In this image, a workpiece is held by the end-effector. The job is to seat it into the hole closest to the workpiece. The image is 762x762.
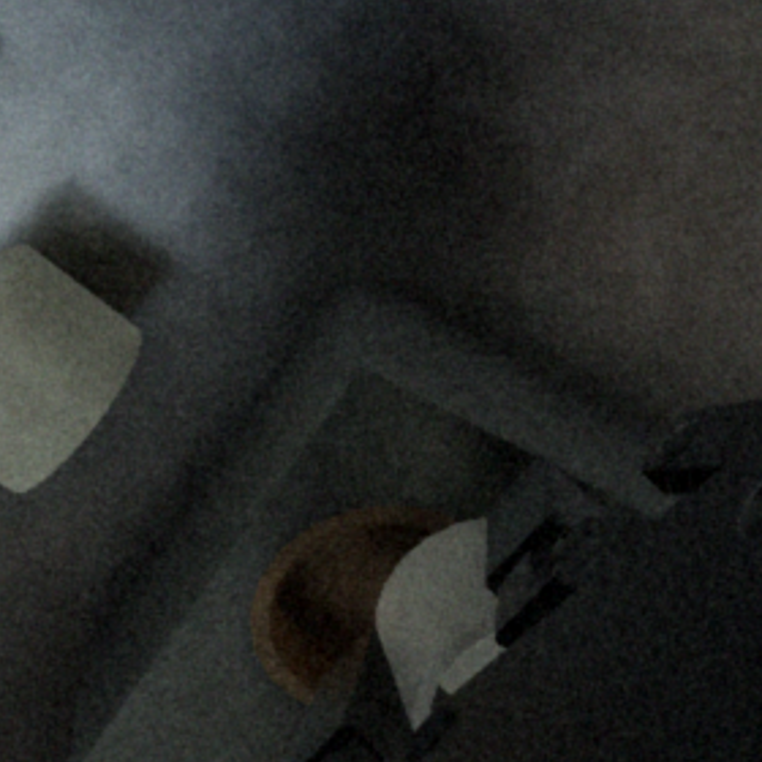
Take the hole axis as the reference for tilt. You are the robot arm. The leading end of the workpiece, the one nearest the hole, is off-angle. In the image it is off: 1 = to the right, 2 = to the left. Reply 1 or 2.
2
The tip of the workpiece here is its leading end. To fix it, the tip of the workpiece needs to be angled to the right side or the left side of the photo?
It needs to be angled to the right side.
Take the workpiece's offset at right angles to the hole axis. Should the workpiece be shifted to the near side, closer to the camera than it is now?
No
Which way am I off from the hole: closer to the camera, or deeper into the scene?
Closer to the camera.
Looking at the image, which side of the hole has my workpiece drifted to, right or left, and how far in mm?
Right, 9 mm
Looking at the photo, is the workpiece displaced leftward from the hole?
No
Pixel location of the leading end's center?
(471, 598)
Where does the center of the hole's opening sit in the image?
(382, 615)
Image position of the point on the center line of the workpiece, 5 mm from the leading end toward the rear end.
(487, 632)
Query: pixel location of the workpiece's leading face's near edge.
(456, 516)
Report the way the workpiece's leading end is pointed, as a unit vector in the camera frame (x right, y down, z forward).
[-0.27, -0.36, 0.89]
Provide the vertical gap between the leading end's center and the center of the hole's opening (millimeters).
3
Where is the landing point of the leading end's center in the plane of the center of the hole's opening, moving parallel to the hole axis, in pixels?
(466, 576)
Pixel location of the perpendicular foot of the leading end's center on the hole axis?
(385, 637)
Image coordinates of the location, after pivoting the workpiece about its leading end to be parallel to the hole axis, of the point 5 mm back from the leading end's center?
(480, 633)
